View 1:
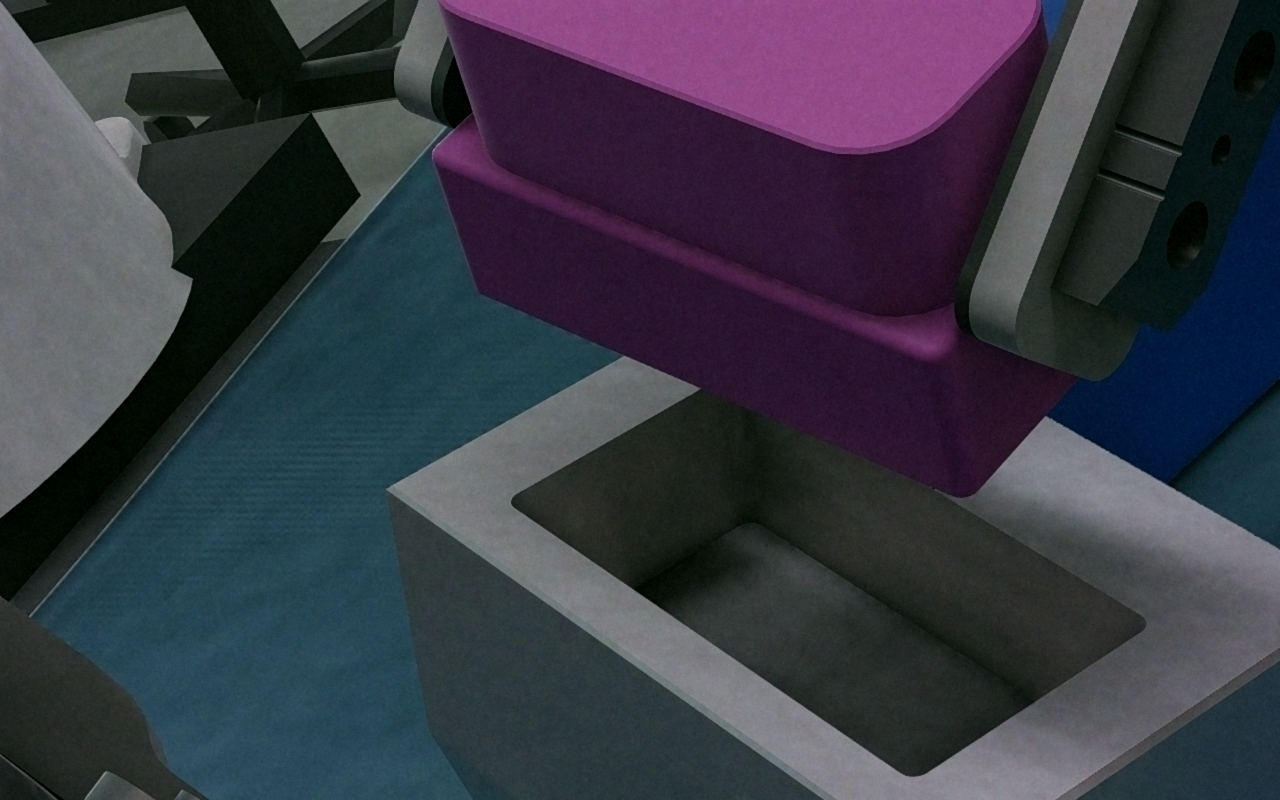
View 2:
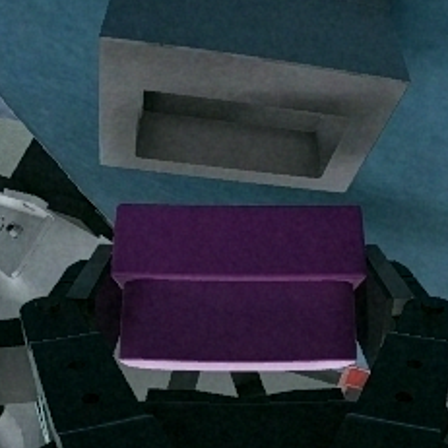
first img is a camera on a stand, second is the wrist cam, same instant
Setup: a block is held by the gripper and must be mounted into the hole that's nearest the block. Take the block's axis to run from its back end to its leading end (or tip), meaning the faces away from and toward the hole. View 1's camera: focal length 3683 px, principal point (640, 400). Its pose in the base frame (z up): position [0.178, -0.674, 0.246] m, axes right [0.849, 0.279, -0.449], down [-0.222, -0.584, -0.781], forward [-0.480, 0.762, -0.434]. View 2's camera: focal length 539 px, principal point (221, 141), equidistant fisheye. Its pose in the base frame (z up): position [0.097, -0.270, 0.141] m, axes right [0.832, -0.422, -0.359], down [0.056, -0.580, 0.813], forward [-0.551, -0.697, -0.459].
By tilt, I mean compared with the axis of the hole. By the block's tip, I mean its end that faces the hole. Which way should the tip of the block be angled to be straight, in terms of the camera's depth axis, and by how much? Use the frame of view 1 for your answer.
Toward the camera, 8°
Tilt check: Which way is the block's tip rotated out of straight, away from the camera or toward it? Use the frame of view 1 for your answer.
The tip is rotated 8° away from the camera.
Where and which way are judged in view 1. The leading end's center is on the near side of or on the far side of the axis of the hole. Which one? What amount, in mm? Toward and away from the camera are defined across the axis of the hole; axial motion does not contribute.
1.2 mm to the far side
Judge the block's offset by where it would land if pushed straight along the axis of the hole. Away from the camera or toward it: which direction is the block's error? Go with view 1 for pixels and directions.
Away from the camera.
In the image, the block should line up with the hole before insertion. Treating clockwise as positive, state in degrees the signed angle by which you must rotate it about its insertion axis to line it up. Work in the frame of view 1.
+10°
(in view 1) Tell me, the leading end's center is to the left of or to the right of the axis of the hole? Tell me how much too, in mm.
1.2 mm right
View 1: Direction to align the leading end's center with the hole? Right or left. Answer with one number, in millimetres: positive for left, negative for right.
+1.2
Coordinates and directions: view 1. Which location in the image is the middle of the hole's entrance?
(817, 559)
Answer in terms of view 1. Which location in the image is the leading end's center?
(804, 292)
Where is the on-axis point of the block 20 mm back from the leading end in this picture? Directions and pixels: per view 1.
(765, 140)
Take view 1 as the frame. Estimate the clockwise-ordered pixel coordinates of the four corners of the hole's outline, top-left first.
(504, 500), (735, 369), (1154, 623), (913, 782)
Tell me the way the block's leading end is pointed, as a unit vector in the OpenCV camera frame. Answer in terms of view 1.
[0.21, 0.70, 0.68]
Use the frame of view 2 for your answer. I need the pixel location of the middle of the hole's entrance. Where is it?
(238, 138)
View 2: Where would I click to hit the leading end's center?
(238, 225)
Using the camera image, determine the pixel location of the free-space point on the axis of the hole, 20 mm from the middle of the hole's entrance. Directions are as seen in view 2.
(238, 191)
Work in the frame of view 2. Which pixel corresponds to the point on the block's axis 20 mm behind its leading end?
(238, 296)
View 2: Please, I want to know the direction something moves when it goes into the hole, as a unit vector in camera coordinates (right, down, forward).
[0.02, -0.78, 0.63]
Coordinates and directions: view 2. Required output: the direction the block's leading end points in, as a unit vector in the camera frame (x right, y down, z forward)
[0.01, -0.88, 0.48]
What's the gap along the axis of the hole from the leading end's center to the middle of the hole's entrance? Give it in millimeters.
32.4 mm
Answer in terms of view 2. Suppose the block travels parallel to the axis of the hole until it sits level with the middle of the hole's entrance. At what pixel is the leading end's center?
(238, 135)
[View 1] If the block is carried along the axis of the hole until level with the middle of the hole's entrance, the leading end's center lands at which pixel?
(828, 551)
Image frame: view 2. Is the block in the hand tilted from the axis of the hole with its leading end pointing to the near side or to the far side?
Near side
